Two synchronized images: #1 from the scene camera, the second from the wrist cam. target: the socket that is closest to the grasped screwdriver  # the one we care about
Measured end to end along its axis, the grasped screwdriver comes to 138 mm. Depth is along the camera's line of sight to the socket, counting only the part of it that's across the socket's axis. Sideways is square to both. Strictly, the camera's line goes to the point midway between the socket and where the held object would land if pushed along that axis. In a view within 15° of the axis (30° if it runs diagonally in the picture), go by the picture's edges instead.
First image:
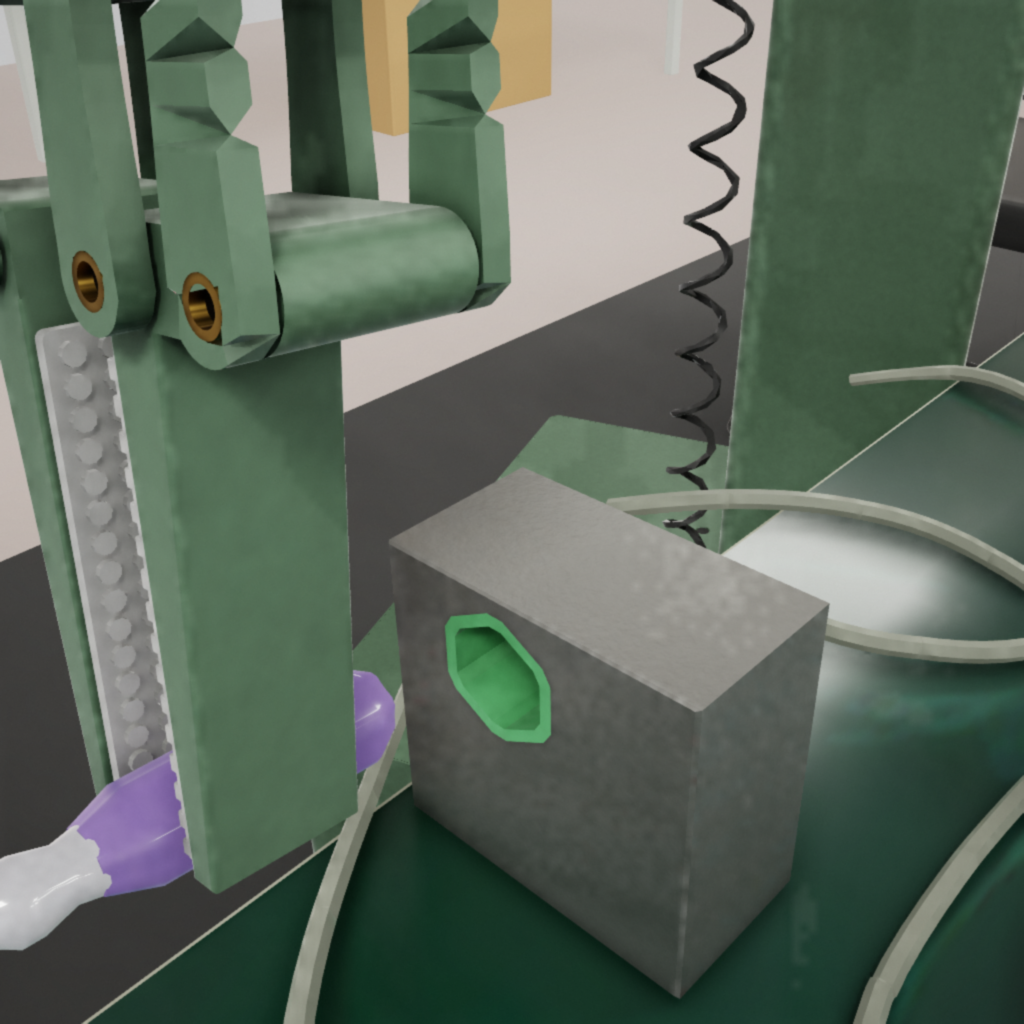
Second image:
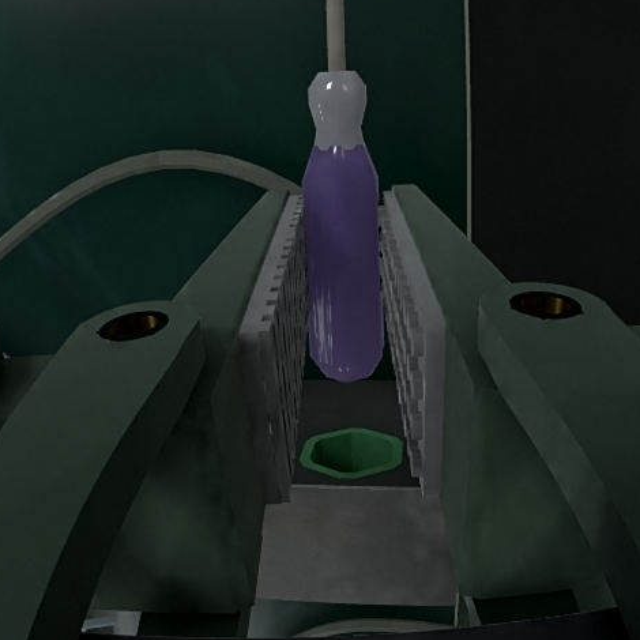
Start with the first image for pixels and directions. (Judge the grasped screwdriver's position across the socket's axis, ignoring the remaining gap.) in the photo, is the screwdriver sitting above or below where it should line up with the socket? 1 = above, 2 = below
1

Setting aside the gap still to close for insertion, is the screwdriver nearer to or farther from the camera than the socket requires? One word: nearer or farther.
nearer

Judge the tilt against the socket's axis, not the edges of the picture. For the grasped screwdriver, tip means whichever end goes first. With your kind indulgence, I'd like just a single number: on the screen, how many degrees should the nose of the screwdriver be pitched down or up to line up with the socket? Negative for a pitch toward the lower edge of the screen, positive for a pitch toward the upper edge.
+3°

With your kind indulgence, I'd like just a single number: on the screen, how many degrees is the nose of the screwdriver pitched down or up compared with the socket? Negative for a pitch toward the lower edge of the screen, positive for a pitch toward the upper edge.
-3°

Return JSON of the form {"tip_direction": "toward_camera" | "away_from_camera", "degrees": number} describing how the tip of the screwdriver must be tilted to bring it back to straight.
{"tip_direction": "toward_camera", "degrees": 4}

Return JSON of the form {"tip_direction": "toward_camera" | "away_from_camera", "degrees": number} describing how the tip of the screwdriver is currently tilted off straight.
{"tip_direction": "away_from_camera", "degrees": 4}

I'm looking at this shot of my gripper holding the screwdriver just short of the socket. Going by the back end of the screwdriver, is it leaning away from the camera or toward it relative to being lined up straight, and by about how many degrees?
Toward the camera, 4°
